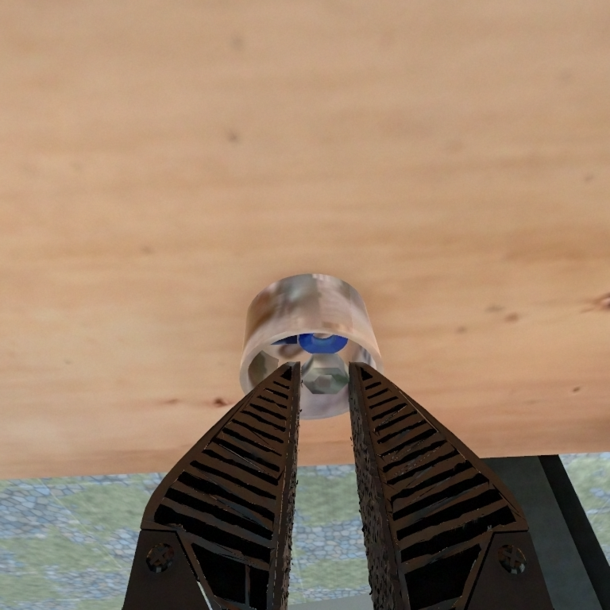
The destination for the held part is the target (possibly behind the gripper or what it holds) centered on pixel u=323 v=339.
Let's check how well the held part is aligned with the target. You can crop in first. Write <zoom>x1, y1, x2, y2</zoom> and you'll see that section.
<zoom>250, 260, 400, 410</zoom>
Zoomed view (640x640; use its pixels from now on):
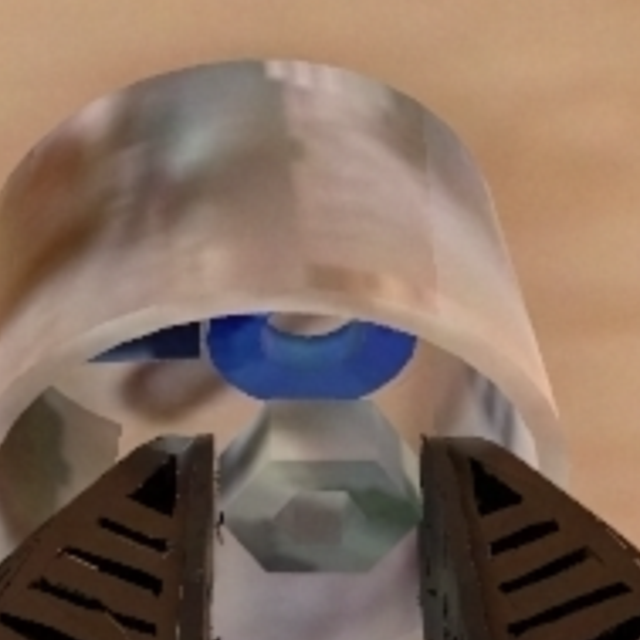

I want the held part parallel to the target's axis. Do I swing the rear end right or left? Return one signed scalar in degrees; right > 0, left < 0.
1

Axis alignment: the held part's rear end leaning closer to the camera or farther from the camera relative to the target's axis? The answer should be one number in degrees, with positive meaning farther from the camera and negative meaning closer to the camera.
-1

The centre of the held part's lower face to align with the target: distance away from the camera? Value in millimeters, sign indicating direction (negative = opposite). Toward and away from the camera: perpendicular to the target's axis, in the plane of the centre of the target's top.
9

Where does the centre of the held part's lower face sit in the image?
(317, 457)

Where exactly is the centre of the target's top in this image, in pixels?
(312, 338)

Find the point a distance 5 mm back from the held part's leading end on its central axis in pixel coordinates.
(320, 518)

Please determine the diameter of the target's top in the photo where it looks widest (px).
211 px

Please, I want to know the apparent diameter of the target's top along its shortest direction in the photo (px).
145 px

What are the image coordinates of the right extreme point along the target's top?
(418, 332)

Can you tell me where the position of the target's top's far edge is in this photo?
(316, 409)

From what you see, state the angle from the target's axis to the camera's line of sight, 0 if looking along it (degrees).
46 deg

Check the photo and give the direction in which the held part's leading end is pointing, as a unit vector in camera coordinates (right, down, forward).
[0.00, -0.66, 0.75]

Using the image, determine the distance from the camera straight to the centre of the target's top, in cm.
14.9 cm

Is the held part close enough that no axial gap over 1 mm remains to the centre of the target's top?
no

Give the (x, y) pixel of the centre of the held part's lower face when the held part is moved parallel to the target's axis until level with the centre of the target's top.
(305, 253)

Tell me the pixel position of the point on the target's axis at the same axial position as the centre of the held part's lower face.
(324, 543)

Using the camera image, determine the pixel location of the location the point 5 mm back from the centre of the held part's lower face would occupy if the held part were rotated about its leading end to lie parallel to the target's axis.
(321, 518)
